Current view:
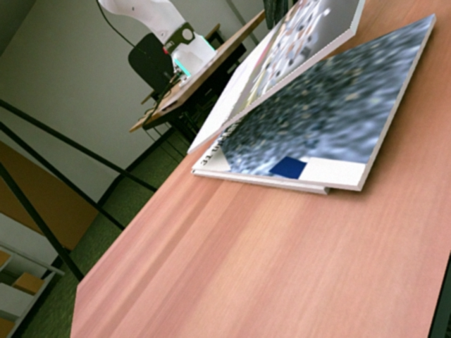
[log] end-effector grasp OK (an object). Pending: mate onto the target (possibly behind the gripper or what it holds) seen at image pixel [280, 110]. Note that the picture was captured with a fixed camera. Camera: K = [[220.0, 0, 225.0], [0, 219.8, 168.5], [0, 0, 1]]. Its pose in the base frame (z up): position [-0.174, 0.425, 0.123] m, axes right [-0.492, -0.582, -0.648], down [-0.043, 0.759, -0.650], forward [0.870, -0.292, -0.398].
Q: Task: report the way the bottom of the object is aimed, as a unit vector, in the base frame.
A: [-0.13, -0.14, -0.98]
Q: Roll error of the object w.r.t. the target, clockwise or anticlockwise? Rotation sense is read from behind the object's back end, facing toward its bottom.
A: Anticlockwise
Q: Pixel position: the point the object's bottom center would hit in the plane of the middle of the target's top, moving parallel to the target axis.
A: (289, 100)
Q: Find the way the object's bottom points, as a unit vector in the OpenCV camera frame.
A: [0.78, 0.53, 0.32]
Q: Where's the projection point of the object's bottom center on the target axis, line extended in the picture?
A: (254, 74)
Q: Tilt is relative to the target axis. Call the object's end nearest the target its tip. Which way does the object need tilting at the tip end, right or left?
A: Left
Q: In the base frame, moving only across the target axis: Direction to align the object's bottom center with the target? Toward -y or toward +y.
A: +y
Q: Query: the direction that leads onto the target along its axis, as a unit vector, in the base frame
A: [0.00, 0.00, -1.00]
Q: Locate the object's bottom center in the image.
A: (263, 63)
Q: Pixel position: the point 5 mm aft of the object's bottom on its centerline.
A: (260, 60)
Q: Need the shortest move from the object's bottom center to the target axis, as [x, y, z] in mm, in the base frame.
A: [1.2, 20.0, 0.0]
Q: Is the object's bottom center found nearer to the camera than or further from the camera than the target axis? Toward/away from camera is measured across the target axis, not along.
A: Further
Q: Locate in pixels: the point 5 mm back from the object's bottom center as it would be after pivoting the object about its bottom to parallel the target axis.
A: (261, 59)
